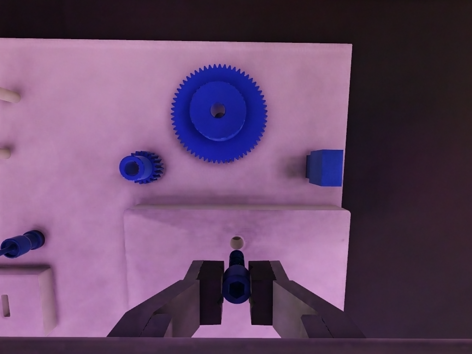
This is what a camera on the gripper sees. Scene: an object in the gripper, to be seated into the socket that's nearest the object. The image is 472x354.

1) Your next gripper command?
Swing the object's rear end 3 degrees further from the camera, pivoting on its leading end. Then push it straight in.
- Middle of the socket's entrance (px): (236, 243)
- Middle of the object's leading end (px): (236, 256)
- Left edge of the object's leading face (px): (229, 256)
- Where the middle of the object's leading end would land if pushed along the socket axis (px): (236, 242)
